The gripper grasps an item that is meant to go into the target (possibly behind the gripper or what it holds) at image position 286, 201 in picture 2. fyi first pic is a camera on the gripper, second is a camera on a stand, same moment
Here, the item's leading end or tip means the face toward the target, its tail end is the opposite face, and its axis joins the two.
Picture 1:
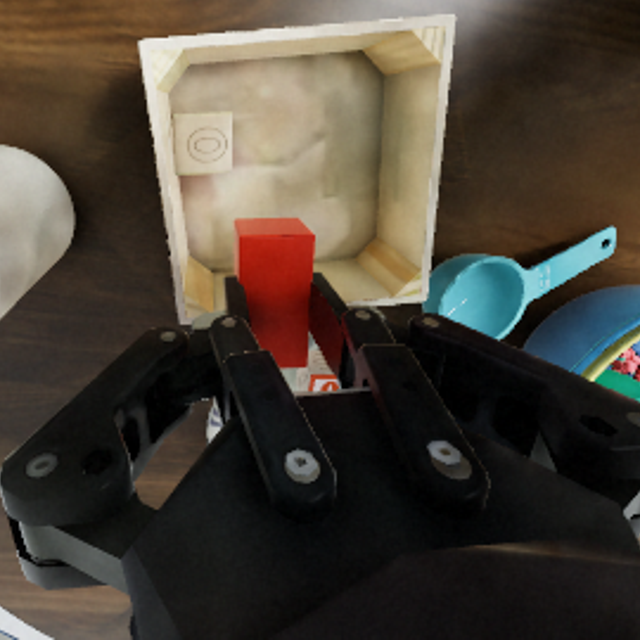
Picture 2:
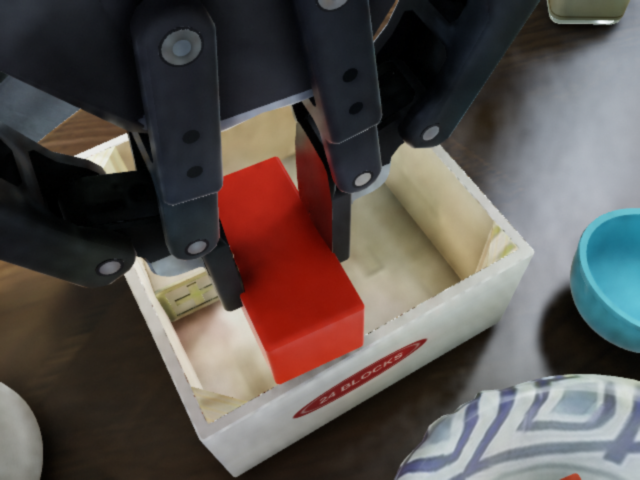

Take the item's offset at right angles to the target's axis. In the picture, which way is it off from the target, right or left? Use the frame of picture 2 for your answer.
left
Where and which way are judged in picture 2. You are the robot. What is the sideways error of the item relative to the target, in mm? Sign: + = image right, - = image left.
-7.1 mm
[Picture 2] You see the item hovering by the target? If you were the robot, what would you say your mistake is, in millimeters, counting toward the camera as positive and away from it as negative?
+43.2 mm
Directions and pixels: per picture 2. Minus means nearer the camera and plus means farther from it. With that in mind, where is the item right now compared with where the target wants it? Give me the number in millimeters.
-43.2 mm
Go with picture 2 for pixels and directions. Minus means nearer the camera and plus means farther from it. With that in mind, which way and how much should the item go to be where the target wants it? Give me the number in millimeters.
+43.2 mm
